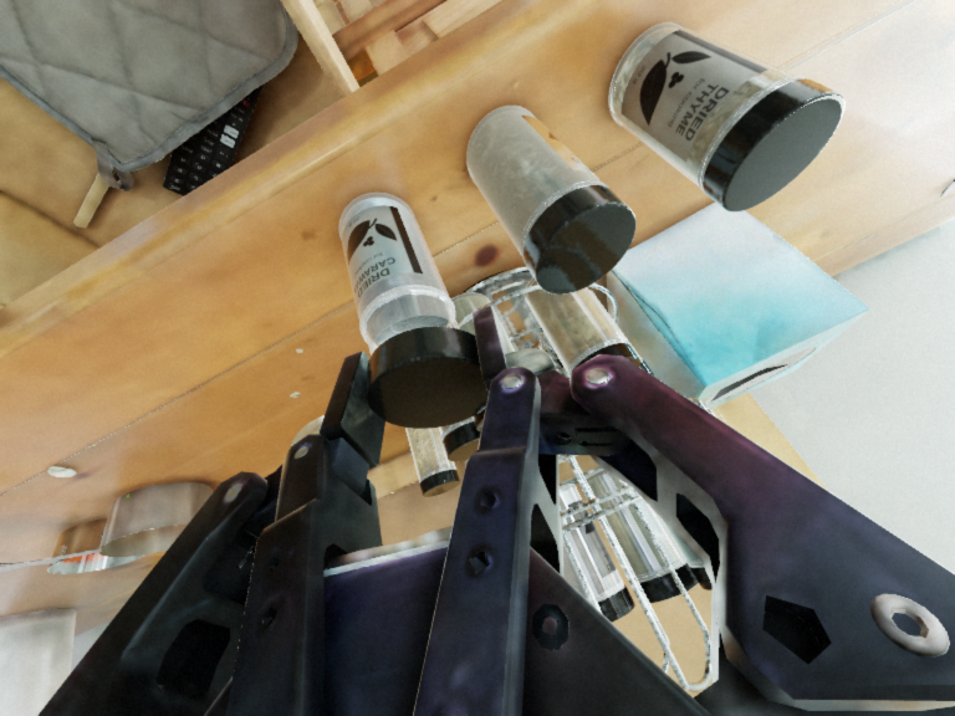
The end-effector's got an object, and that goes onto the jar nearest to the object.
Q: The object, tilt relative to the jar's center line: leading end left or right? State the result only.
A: Right

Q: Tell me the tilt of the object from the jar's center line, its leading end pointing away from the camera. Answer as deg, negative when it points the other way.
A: 6

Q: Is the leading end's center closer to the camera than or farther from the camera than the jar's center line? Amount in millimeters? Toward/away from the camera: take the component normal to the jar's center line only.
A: 17 mm closer
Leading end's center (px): (431, 368)
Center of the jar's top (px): (417, 345)
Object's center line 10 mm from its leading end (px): (433, 391)
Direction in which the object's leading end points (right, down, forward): [-0.18, -0.77, 0.61]
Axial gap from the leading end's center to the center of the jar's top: 24 mm
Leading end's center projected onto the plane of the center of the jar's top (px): (414, 320)
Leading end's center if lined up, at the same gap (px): (432, 391)
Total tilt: 11°
